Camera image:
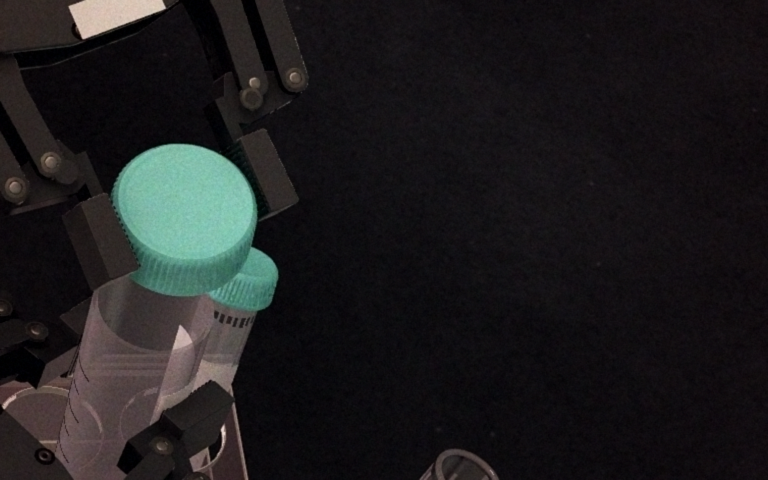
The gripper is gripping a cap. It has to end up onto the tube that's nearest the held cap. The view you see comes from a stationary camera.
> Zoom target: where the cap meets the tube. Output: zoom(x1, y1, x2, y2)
zoom(0, 90, 300, 390)
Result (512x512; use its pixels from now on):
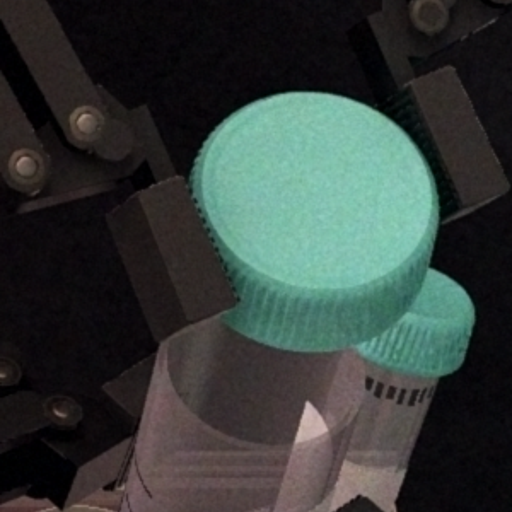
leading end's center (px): [303, 244]
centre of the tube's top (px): [262, 367]
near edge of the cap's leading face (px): [275, 348]
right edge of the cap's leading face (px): [425, 276]
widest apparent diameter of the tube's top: 211 px
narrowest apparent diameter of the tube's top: 162 px
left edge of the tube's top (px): [160, 339]
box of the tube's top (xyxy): [158, 286, 366, 452]
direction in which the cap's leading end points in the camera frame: [-0.20, 0.52, 0.83]
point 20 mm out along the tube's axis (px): [289, 273]
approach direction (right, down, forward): [-0.24, 0.64, 0.73]
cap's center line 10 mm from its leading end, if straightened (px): [317, 196]
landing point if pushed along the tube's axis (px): [295, 272]
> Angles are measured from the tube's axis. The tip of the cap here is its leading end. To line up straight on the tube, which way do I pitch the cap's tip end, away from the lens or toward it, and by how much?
Toward the lens, 9°
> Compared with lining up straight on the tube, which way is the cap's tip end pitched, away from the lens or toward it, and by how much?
Away from the lens, 9°
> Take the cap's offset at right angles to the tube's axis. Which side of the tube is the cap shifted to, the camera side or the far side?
The far side, 17.9 mm.
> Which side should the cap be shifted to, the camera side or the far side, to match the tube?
The camera side, 17.9 mm.
